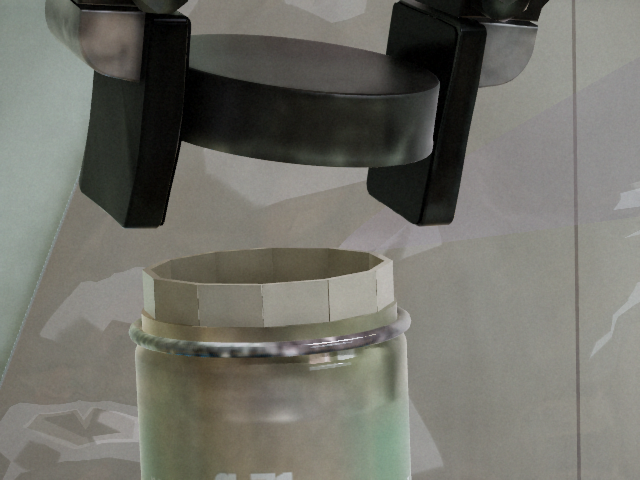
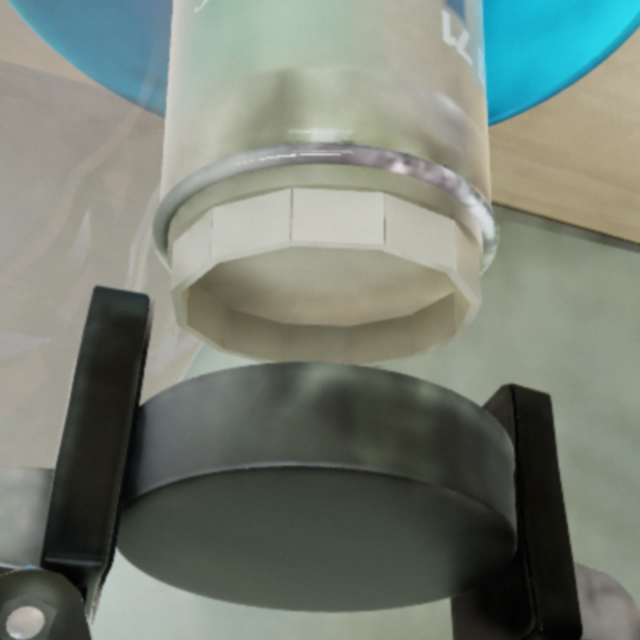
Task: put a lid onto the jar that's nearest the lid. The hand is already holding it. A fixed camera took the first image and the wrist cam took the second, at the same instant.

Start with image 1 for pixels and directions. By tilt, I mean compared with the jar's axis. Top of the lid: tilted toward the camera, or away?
Toward
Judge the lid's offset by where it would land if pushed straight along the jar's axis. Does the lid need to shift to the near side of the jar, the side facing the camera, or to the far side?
far
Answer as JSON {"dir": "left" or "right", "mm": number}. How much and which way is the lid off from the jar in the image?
{"dir": "right", "mm": 4.8}
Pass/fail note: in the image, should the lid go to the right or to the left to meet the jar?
To the left
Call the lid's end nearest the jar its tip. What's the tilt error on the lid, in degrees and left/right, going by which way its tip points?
9.0° left
